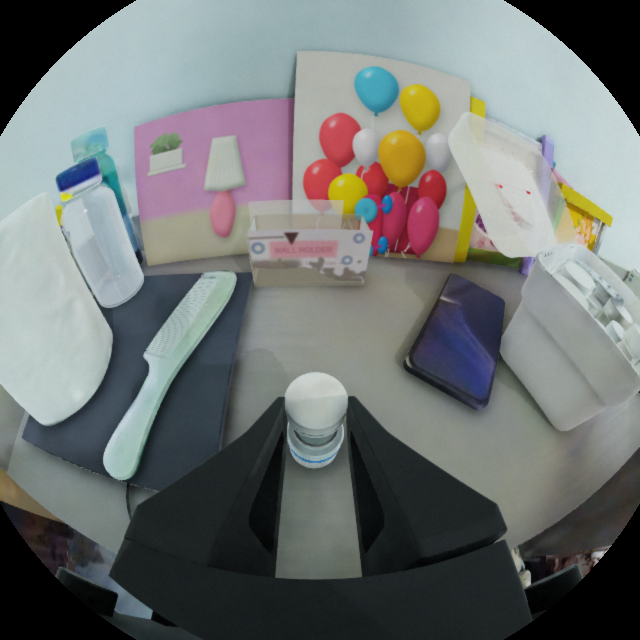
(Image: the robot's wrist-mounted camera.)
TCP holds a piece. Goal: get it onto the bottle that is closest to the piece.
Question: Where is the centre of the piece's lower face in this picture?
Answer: (315,409)
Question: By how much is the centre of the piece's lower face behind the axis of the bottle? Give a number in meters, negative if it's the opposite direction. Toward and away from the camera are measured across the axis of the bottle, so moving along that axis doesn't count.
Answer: 0.0057
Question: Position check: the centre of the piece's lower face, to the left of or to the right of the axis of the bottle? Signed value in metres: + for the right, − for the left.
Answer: -0.0006
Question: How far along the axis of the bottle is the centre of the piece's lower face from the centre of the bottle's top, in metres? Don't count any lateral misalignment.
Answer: 0.0068 m
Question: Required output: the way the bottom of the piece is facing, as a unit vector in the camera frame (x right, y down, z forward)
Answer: [-0.04, 0.66, 0.75]
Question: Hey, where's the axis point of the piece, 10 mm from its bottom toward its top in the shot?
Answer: (316,401)
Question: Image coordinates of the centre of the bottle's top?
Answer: (315,425)
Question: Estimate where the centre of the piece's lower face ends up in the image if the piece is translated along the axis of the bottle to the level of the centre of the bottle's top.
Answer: (315,414)
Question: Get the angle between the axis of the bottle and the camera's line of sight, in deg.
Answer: 19
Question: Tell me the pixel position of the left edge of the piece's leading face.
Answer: (285,407)
